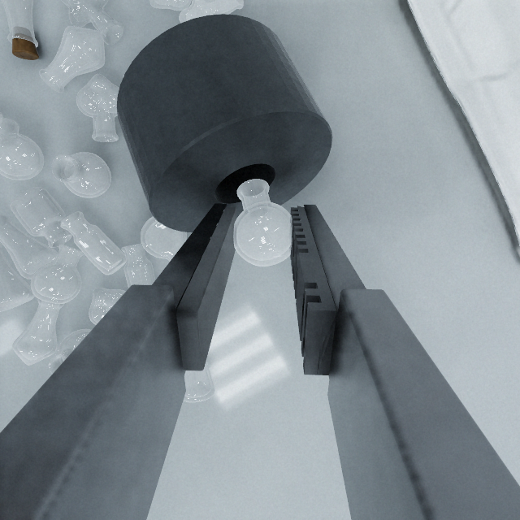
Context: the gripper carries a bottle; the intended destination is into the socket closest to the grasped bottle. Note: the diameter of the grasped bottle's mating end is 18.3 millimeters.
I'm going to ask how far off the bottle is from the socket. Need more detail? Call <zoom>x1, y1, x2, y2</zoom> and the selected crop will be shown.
<zoom>140, 110, 340, 310</zoom>
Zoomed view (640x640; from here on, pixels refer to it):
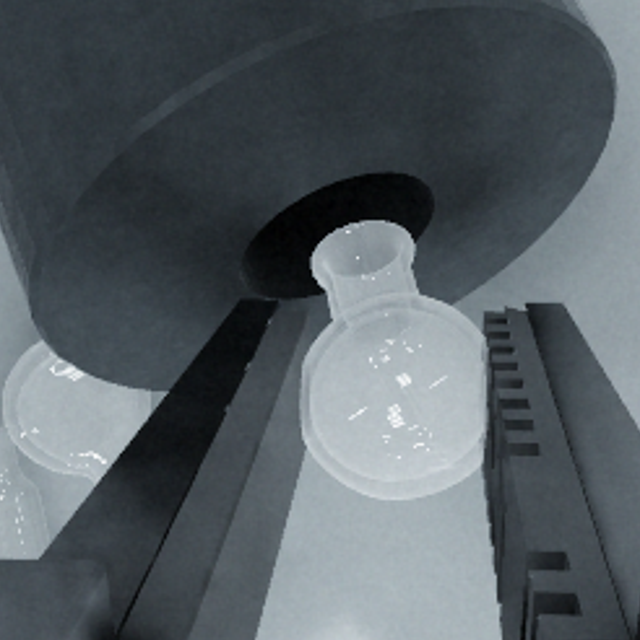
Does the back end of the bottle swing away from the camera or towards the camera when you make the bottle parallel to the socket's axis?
Away
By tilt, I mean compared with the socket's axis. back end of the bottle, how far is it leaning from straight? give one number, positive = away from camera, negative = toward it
-7°
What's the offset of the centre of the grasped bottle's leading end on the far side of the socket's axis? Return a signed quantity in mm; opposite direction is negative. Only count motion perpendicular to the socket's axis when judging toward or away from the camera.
-1.6
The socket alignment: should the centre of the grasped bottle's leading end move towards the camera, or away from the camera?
Away
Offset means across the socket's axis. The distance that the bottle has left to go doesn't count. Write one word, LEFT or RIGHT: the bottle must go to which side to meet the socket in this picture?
LEFT
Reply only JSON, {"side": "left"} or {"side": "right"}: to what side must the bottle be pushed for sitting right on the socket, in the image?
{"side": "left"}
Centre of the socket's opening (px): [339, 240]
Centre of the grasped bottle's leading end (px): [360, 250]
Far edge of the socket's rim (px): [359, 281]
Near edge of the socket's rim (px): [315, 190]
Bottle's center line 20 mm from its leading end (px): [410, 439]
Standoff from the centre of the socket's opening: 2.7 mm
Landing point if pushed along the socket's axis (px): [349, 226]
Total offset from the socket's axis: 2.1 mm
